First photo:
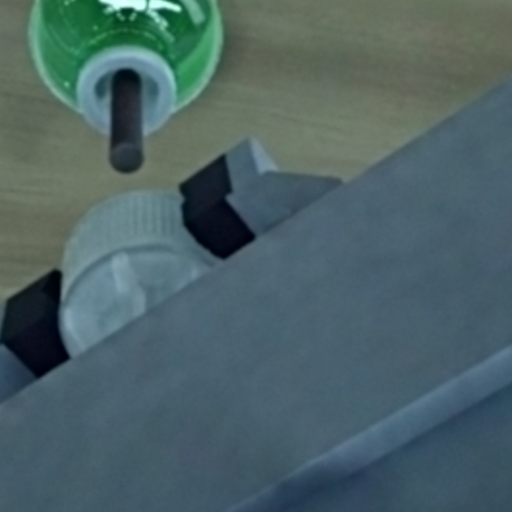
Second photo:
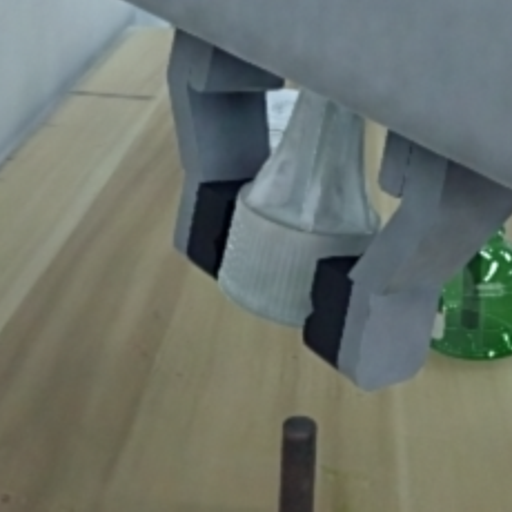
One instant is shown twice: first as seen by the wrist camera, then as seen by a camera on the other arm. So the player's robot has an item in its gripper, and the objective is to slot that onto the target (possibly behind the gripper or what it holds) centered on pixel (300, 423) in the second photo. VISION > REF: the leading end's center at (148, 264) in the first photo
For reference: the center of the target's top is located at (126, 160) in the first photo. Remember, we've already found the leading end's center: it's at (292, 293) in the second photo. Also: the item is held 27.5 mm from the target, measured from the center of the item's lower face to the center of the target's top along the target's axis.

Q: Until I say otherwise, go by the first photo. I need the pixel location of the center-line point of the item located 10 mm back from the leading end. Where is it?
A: (149, 296)
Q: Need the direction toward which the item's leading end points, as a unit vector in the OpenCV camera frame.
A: [-0.08, -0.42, 0.91]
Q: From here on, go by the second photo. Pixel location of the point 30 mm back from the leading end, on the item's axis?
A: (324, 139)
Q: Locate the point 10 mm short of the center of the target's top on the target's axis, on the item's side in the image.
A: (302, 373)
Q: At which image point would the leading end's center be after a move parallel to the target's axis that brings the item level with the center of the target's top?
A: (286, 434)
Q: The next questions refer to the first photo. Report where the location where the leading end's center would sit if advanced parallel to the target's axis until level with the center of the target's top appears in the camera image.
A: (145, 172)
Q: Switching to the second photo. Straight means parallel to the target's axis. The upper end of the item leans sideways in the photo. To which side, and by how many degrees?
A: Right, 9°
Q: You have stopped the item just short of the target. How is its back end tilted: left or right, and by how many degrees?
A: Right, 9°
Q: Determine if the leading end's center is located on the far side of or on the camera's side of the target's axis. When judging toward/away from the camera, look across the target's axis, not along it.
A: camera's side
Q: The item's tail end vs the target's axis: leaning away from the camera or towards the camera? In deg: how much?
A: away, 1°
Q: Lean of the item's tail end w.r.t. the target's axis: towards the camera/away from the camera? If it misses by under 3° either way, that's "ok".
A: ok
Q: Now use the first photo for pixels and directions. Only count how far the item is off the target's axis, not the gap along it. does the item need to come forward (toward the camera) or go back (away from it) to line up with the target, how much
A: forward, 2.9 mm
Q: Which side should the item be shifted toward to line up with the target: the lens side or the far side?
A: the lens side
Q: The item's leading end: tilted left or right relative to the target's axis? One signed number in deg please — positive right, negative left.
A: 0
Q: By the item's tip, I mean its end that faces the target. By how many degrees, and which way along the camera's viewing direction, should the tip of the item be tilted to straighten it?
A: 9° toward the camera
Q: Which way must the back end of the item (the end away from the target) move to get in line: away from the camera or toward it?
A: Away from the camera
